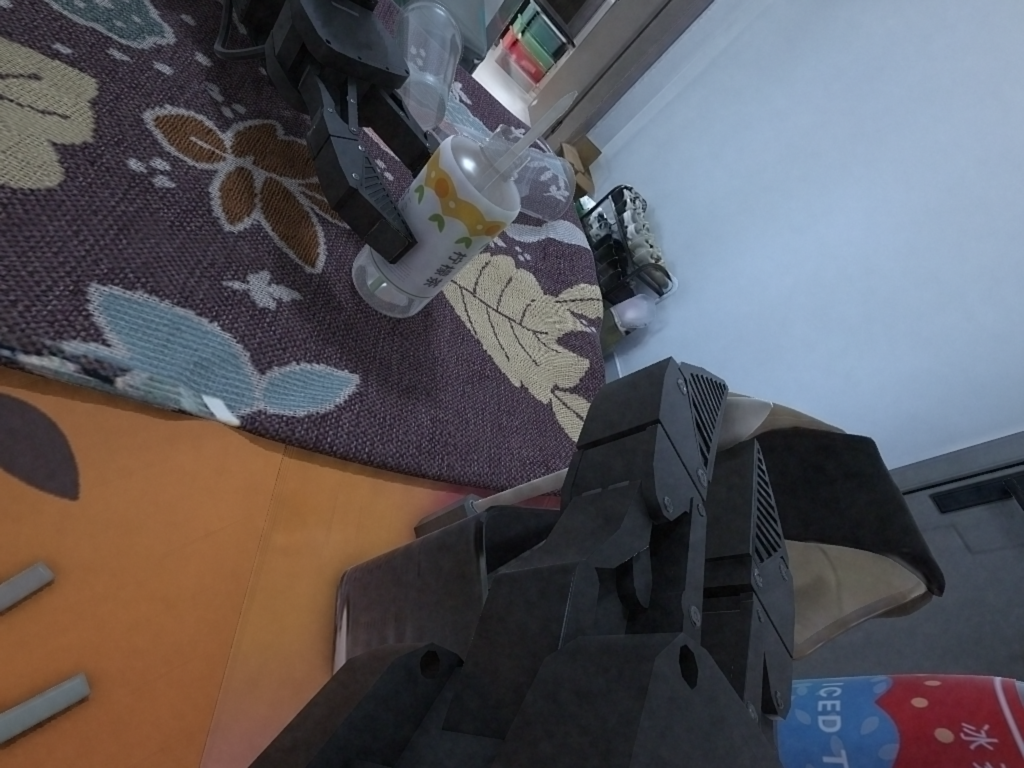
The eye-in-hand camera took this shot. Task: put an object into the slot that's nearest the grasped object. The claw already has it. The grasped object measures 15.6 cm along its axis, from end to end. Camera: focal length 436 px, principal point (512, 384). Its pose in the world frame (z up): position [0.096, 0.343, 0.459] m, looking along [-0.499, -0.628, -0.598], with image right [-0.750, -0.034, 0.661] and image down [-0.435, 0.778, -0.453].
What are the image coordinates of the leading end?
(476, 508)

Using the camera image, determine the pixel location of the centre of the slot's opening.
(476, 508)

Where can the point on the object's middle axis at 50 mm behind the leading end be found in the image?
(546, 484)

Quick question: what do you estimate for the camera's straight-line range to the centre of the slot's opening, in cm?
26.3 cm

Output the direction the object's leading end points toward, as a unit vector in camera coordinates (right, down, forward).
[-0.73, 0.40, 0.55]

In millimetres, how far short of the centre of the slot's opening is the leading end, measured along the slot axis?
6.0 mm

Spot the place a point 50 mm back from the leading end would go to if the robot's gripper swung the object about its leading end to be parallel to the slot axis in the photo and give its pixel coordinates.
(539, 480)

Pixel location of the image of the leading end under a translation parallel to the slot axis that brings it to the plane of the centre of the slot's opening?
(470, 511)

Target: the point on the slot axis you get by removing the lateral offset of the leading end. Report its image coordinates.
(483, 505)

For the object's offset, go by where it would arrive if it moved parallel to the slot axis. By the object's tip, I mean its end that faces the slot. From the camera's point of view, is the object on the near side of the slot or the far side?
The near side.

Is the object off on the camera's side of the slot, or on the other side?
the camera's side

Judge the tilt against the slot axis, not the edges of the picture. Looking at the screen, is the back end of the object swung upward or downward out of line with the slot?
downward

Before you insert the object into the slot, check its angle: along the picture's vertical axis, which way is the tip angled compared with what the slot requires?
Up

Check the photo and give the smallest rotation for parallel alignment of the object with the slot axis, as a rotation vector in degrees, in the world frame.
[0, 6, 0]

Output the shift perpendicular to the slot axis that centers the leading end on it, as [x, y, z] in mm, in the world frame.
[-4.2, -3.1, 0.0]

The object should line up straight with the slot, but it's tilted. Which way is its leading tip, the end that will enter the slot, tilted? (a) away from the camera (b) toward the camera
b

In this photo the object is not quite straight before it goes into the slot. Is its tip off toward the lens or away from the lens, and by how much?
Toward the lens, 4°

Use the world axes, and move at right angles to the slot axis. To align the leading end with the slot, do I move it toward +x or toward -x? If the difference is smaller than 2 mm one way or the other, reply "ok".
-x

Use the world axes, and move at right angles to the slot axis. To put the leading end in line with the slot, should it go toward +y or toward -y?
-y
